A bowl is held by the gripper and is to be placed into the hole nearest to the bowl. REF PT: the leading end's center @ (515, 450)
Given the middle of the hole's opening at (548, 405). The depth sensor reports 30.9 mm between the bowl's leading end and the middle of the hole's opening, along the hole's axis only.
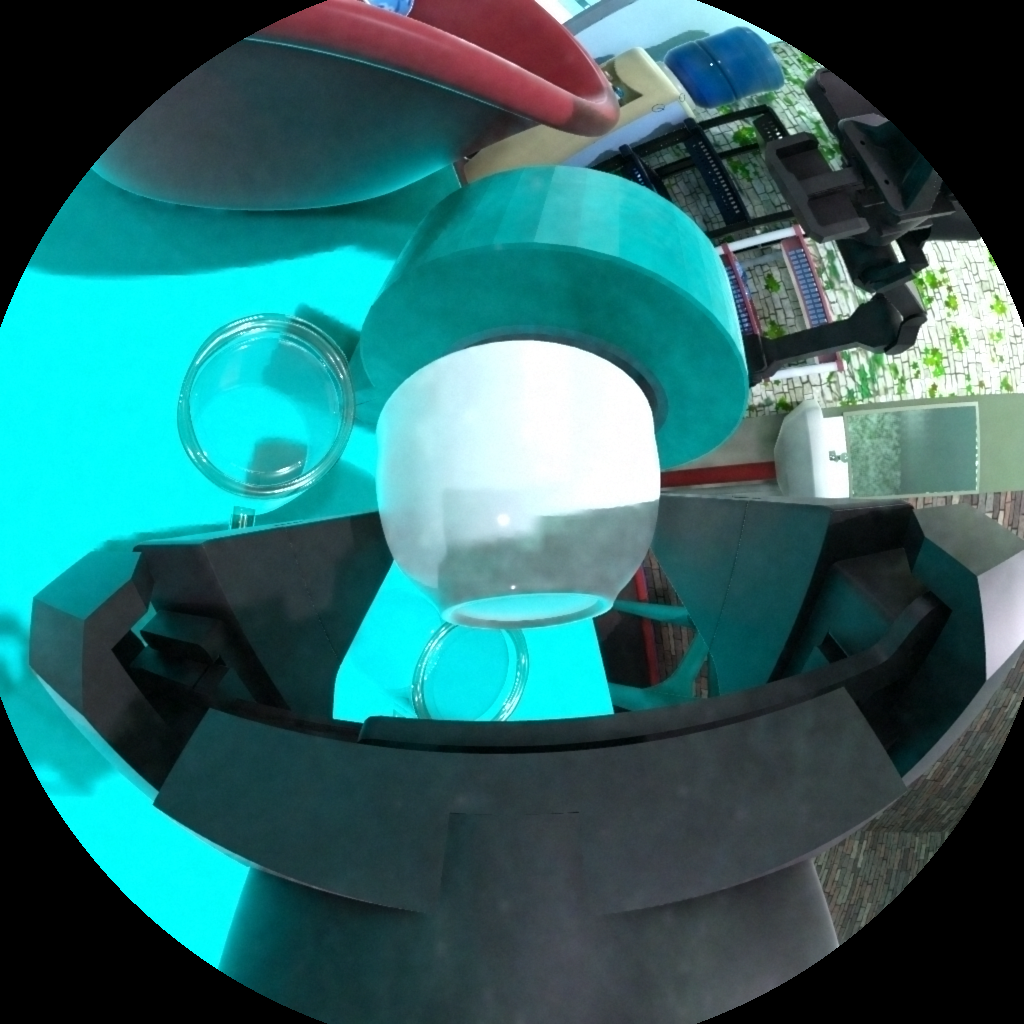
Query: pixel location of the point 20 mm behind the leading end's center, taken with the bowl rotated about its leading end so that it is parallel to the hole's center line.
(503, 514)
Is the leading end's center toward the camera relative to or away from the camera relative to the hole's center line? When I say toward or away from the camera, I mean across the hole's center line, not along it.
Toward
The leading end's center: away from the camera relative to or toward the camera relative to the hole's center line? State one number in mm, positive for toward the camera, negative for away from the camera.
23.3
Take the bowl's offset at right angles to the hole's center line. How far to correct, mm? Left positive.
-8.0 mm
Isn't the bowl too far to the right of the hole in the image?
No
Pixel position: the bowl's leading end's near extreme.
(520, 338)
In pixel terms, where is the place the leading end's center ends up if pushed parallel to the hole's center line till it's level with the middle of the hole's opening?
(532, 368)
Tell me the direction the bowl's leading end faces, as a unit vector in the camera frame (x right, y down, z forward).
[-0.05, -0.89, 0.46]
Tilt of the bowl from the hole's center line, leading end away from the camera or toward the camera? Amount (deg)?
Away, 14°
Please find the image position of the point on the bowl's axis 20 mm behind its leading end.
(519, 509)
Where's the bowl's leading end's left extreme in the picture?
(379, 453)
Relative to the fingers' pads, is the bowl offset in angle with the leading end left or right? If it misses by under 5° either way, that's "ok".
ok
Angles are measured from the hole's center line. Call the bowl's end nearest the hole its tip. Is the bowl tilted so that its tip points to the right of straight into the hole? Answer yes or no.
no
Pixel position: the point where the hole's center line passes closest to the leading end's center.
(535, 479)
